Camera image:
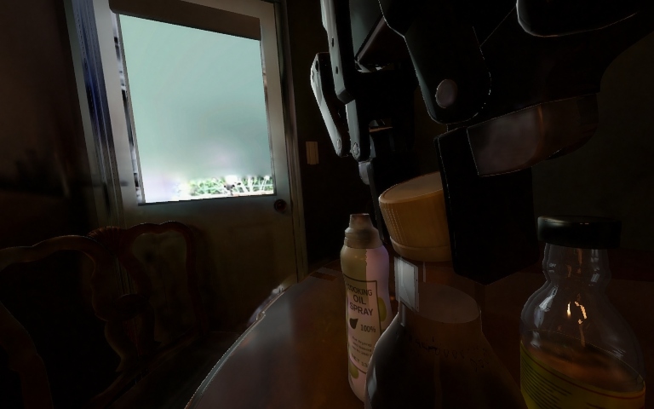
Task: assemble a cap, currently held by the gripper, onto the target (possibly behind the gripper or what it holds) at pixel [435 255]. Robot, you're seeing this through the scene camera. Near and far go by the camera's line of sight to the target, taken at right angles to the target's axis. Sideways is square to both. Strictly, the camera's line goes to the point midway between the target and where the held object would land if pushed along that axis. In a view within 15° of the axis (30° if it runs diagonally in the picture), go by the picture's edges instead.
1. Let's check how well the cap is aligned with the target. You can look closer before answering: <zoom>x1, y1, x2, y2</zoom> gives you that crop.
<zoom>350, 140, 520, 310</zoom>
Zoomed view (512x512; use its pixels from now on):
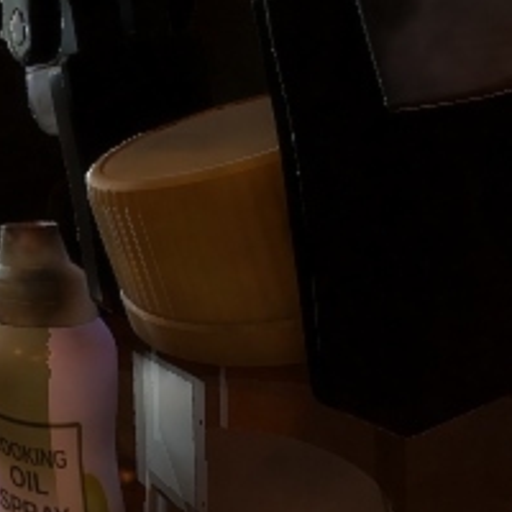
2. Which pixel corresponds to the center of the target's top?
[256, 348]
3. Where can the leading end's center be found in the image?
[271, 286]
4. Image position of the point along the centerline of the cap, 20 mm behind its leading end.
[223, 130]
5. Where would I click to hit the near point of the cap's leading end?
[285, 366]
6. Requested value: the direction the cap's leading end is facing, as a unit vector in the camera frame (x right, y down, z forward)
[0.37, 0.92, 0.17]
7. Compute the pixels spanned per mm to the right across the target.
9.7
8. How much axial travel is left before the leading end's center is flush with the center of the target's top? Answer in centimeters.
0.70 cm
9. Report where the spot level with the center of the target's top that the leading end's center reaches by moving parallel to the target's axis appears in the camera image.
[272, 343]
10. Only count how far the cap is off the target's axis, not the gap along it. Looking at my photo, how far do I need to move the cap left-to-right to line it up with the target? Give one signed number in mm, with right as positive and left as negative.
-1.7 mm
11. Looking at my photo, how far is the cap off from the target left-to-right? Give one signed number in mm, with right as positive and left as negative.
+1.7 mm
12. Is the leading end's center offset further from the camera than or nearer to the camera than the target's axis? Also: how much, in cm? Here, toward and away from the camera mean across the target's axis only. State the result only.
Further, 0.24 cm
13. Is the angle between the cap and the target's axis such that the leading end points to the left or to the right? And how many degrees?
Right, 12°
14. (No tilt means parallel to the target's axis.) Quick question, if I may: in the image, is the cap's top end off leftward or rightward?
It is off 12° leftward.
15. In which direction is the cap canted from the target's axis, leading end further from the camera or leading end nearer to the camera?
Further
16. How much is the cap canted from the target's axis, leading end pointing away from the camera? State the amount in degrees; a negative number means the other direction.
14
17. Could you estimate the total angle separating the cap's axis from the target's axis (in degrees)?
18°
